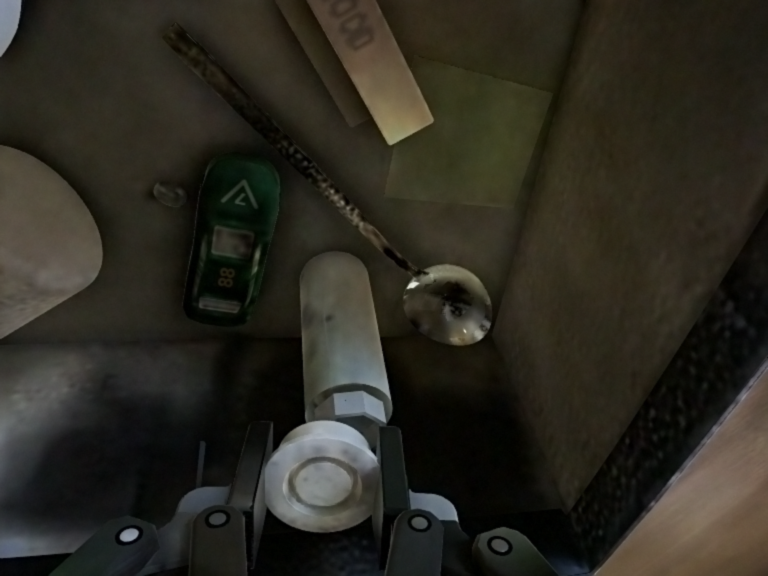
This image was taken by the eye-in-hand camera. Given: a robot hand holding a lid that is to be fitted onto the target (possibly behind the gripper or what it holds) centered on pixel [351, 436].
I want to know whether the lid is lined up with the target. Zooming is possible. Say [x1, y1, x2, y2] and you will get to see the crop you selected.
[200, 350, 420, 570]
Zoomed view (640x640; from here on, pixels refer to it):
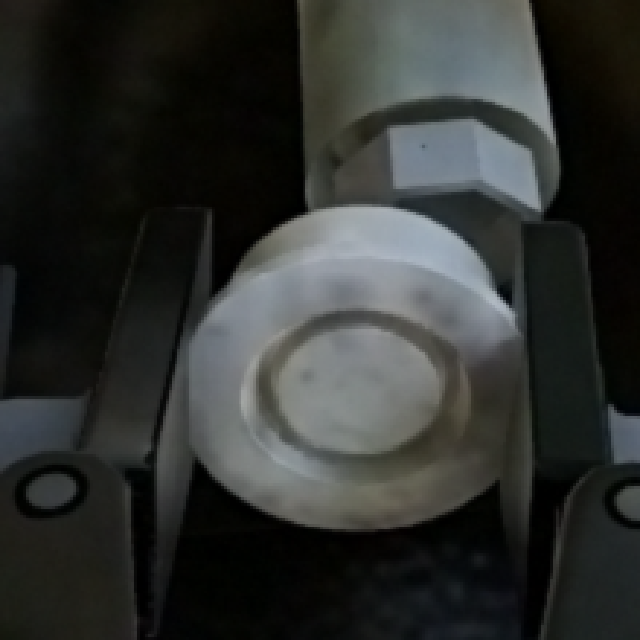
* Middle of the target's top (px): [441, 251]
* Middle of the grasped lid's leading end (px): [362, 315]
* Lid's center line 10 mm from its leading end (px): [358, 383]
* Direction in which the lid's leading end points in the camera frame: [-0.04, -0.43, 0.90]
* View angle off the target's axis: 52 degrees
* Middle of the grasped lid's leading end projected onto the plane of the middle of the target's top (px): [359, 267]
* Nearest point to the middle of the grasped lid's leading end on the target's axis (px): [446, 298]
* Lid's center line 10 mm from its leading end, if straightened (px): [368, 399]
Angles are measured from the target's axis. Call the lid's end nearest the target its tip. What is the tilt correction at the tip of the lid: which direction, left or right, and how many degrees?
Left, 5°
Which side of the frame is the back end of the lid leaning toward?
Left
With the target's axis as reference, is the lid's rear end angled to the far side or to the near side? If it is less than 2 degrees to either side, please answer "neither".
Near side
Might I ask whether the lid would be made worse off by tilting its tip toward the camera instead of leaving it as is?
No
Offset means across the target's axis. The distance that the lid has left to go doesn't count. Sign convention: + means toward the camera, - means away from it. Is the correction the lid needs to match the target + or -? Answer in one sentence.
The correction is +.
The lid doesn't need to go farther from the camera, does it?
No, it doesn't.
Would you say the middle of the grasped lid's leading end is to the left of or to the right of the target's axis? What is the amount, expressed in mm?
Left, 8.7 mm
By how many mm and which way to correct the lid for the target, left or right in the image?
8.7 mm right
